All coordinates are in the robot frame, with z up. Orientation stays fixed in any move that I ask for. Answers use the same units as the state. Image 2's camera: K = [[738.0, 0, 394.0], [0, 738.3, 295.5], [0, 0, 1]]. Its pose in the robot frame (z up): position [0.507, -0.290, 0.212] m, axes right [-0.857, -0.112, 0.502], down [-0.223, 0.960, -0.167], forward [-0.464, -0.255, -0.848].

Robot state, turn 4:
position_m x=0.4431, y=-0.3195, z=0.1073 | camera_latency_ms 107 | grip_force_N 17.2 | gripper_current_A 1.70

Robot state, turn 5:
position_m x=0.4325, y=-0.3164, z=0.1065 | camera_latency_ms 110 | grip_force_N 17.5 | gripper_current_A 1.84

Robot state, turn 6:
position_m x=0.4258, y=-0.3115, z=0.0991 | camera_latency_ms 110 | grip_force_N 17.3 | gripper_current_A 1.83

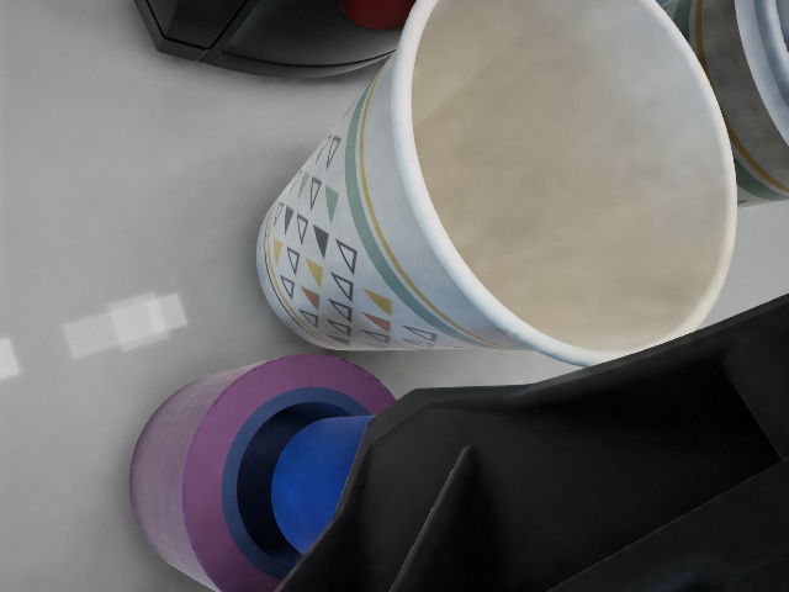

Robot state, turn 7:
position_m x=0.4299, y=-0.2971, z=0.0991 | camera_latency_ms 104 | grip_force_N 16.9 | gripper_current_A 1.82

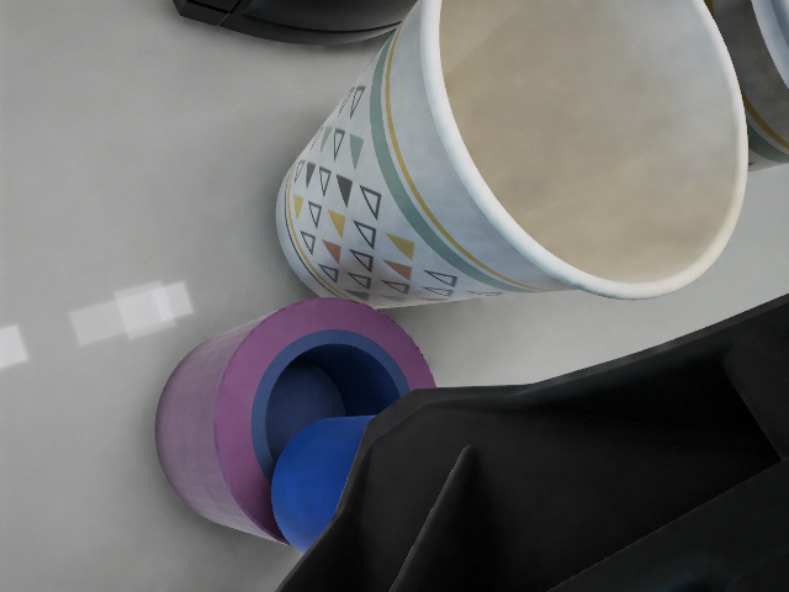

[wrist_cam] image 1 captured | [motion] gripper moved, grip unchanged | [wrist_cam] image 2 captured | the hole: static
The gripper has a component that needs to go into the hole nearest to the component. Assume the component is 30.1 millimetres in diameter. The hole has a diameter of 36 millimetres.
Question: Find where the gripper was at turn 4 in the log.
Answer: x=0.4431, y=-0.3195, z=0.1073
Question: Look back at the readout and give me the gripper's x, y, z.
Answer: x=0.4299, y=-0.2971, z=0.0991
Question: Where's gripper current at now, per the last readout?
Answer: 1.82 A
